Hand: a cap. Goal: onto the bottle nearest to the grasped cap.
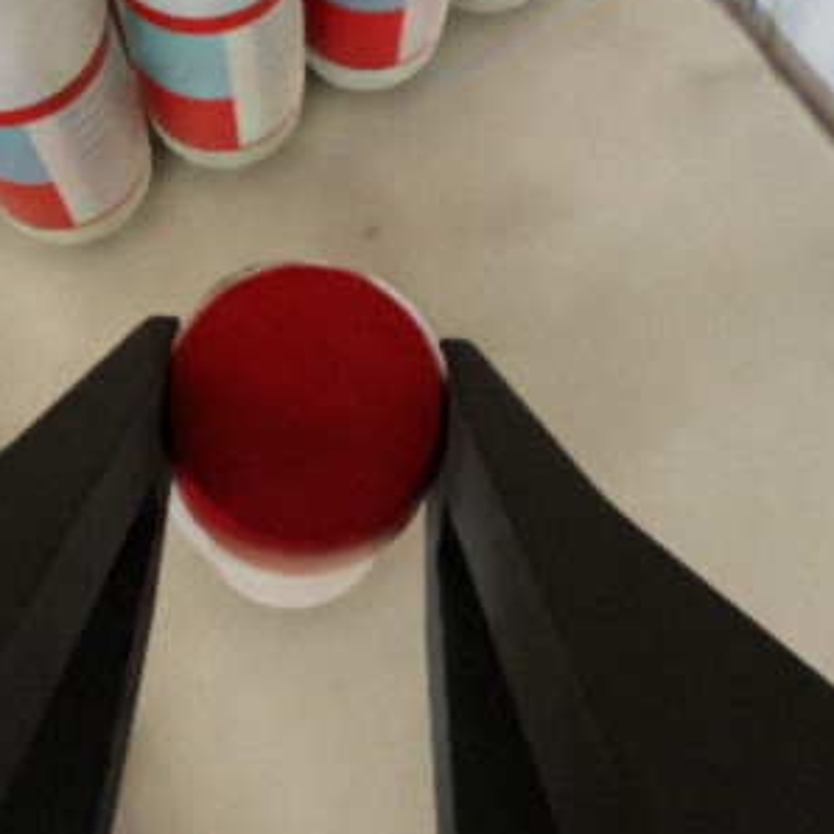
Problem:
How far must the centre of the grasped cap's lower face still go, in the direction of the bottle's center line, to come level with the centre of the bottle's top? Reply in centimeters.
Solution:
Unclear from nearly end-on: probably 1.80 to 3.30 cm. A side view would settle it.

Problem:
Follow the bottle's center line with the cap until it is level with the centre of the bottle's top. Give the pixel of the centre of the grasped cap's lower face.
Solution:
(304, 467)

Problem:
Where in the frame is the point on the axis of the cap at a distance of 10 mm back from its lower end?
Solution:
(304, 408)

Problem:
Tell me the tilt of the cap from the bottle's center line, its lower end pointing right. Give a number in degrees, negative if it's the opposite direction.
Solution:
-1

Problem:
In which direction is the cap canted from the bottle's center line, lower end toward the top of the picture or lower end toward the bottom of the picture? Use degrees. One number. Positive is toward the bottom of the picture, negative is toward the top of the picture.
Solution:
0

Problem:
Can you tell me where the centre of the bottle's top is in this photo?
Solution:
(276, 351)

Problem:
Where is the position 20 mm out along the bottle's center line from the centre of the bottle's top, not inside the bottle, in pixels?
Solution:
(271, 303)

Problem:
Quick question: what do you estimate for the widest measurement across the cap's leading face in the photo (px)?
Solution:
279

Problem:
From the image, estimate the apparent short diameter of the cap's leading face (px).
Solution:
271

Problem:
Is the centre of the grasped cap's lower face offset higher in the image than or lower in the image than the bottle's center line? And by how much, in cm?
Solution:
1.27 cm lower

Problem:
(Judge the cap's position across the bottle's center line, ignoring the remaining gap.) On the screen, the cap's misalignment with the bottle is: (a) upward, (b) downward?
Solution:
(b) downward

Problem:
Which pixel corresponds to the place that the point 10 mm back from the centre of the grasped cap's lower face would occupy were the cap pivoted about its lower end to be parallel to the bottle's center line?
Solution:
(302, 408)

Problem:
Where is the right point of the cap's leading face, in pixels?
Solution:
(439, 430)

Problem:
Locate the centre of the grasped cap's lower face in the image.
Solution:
(303, 430)

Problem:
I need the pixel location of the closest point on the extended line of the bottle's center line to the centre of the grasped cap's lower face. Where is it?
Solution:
(270, 296)

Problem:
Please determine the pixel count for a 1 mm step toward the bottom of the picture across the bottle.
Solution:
8.8

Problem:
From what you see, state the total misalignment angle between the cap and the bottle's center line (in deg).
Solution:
1
